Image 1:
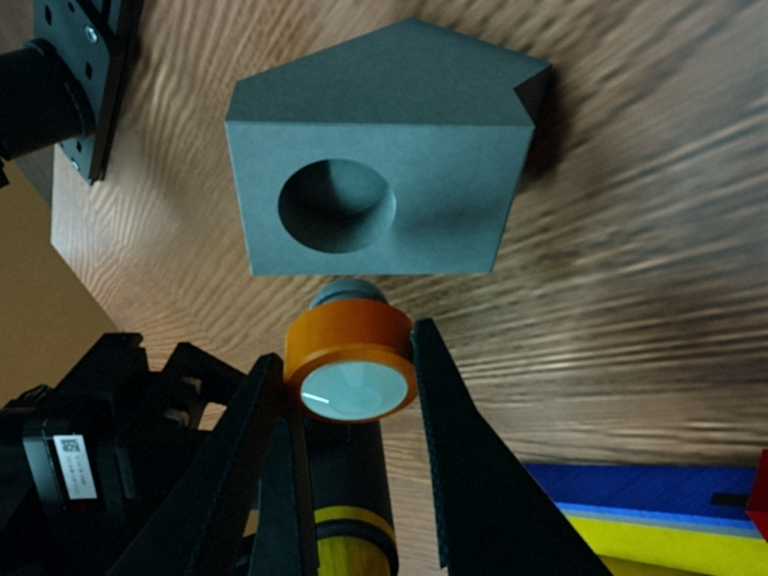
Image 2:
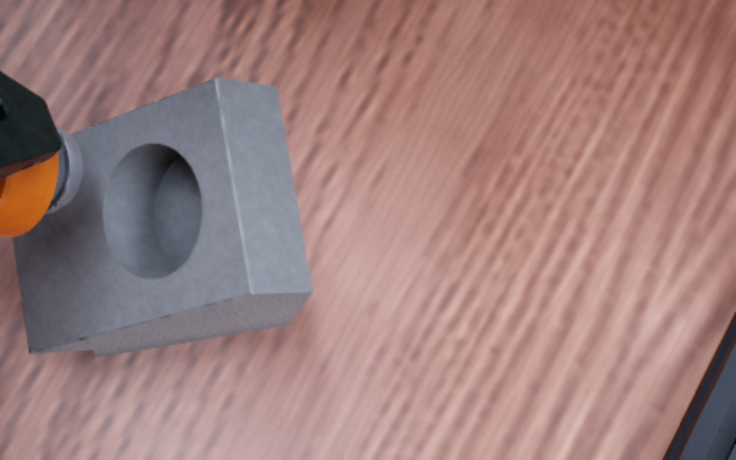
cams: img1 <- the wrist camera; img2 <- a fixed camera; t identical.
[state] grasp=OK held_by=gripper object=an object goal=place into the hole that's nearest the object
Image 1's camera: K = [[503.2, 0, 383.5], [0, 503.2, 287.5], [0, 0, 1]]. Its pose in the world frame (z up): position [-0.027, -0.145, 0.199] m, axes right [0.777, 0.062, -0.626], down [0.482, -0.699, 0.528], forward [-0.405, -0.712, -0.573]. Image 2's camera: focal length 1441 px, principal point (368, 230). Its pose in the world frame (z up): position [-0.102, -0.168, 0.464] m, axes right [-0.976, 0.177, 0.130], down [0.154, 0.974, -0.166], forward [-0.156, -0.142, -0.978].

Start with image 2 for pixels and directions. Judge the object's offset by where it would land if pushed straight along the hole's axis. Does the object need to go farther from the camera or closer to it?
Closer to the camera, by 5.4 mm.

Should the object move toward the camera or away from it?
toward

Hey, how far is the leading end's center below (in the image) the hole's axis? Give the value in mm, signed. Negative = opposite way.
-8.9
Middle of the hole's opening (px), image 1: (337, 210)
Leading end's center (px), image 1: (349, 301)
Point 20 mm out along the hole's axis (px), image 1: (338, 257)
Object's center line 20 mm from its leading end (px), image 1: (353, 364)
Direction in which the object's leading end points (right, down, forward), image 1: [-0.09, -0.72, 0.69]
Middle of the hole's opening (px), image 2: (151, 211)
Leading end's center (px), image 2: (56, 169)
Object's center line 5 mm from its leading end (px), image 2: (40, 167)
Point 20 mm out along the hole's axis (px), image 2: (90, 209)
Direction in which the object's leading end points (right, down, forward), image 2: [0.59, 0.02, 0.81]
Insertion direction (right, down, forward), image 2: [0.58, 0.01, 0.82]
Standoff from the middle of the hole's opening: 26.1 mm
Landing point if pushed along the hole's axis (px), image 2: (136, 174)
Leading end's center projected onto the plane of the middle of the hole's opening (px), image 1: (346, 237)

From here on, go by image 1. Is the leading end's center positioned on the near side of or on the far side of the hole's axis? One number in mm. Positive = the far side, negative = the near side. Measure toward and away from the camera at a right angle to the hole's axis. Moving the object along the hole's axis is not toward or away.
10.2

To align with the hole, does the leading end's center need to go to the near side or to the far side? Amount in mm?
10.2 mm to the near side

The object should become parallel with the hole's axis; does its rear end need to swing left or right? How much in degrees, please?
1° left
